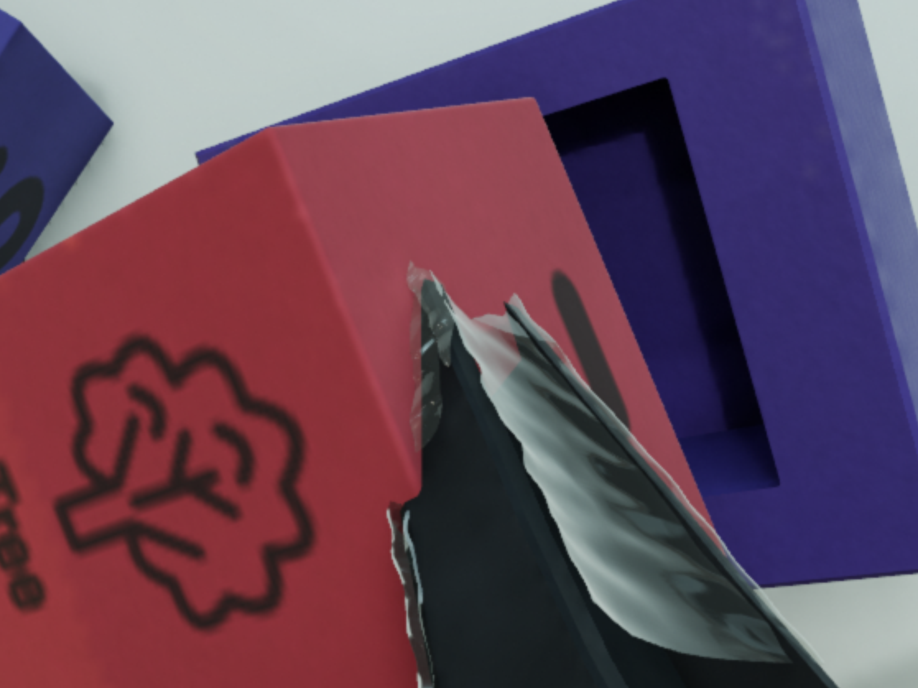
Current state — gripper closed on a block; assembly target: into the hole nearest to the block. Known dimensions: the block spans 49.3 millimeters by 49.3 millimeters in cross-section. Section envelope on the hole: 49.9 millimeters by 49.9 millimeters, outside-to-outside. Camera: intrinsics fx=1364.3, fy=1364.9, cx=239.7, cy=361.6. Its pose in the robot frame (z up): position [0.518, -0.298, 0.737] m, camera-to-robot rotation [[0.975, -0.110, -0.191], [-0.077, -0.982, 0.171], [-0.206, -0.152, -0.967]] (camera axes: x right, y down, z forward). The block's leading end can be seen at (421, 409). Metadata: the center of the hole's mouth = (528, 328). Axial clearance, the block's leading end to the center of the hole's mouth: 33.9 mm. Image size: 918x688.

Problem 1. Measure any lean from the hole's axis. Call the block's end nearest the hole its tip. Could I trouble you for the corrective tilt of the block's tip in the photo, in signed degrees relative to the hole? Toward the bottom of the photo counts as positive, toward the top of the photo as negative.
-3°
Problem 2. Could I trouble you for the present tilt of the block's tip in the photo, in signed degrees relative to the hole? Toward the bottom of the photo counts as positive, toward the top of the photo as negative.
+3°
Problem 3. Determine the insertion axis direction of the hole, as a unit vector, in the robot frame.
[0.38, 0.35, -0.86]
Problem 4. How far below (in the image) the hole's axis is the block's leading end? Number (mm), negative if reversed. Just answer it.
0.5
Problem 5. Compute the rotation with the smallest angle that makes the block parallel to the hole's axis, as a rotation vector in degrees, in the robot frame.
[3, 0, 1]
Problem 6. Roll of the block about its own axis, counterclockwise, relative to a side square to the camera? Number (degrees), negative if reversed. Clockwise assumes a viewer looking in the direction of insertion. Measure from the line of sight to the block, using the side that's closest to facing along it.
-7
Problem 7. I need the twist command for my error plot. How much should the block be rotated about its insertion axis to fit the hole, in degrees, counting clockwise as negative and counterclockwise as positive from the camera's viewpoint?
-8°
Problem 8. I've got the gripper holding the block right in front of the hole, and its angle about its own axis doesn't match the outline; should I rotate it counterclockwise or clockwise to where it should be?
Rotate it 8° clockwise.
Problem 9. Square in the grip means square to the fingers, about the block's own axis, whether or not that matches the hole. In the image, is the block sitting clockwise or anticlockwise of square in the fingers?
clockwise
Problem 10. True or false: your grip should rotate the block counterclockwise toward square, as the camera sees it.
True
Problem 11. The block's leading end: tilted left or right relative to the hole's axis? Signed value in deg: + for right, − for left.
1
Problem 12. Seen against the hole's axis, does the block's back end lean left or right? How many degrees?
left, 1°
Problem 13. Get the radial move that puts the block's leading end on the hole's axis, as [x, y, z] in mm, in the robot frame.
[-0.4, 0.6, 0.0]
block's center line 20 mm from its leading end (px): (330, 457)
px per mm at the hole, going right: 7.6
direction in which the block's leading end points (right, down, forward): [0.54, -0.20, 0.82]
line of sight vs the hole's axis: 25°
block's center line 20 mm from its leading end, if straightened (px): (333, 469)
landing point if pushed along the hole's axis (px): (532, 333)
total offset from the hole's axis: 0.7 mm
